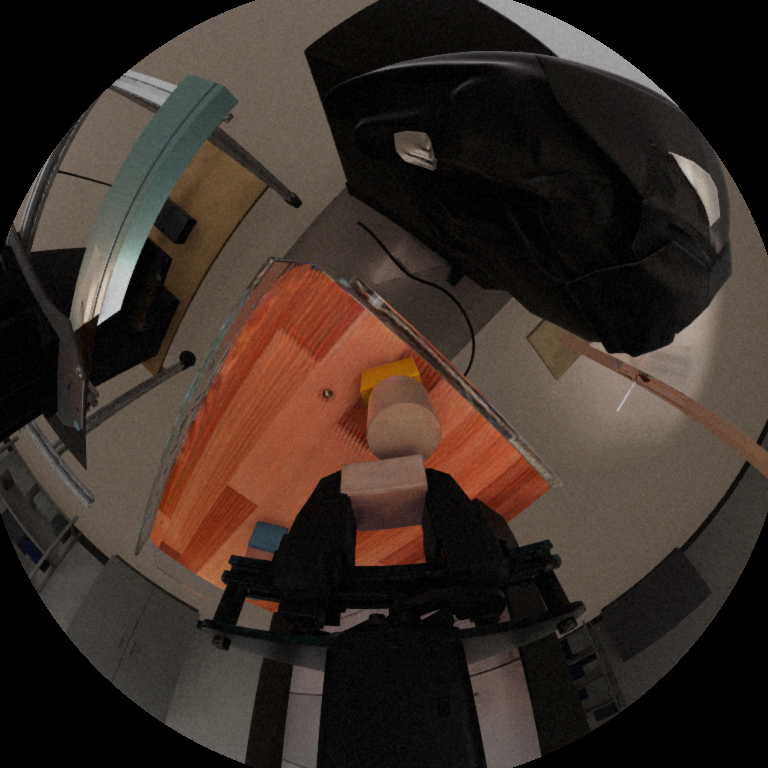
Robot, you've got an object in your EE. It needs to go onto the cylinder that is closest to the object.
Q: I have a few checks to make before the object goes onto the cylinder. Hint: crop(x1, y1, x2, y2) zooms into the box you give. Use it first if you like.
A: crop(300, 370, 500, 570)
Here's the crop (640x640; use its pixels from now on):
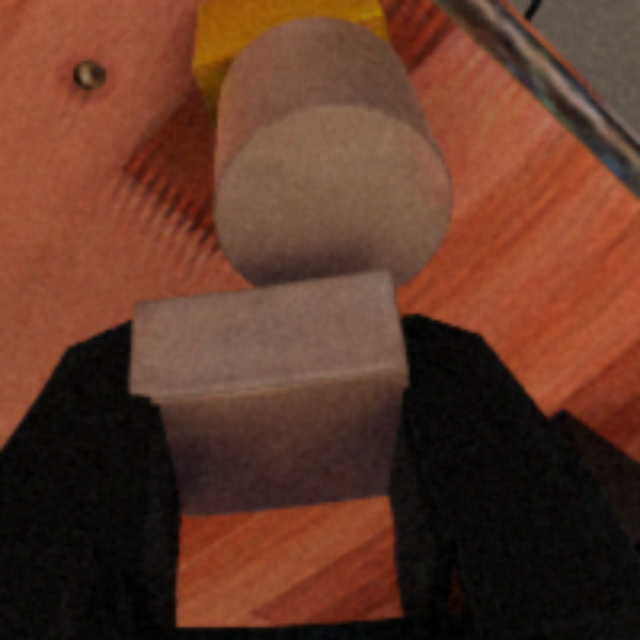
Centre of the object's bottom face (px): [277, 356]
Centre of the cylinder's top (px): [334, 215]
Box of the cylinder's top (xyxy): [213, 105, 455, 309]
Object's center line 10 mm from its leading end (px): [281, 423]
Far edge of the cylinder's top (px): [341, 310]
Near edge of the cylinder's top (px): [325, 104]
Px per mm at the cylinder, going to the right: 8.4
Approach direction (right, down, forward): [-0.03, -0.36, 0.93]
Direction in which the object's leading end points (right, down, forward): [-0.05, -0.55, 0.83]
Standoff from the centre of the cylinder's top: 4 mm
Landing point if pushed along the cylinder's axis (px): [276, 335]
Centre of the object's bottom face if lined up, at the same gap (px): [338, 235]

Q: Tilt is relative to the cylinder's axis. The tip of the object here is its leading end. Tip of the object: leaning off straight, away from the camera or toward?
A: Toward

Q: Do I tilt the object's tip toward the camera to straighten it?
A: No.

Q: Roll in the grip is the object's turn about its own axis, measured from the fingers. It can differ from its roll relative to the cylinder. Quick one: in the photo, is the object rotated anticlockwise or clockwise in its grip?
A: It's rotated anticlockwise in its grip.

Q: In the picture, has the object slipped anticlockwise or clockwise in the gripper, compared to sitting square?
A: anticlockwise

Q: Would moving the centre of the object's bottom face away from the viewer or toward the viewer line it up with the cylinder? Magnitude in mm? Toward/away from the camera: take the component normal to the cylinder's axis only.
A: Toward, 18 mm

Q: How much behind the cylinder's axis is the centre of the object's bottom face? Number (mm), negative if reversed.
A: 18
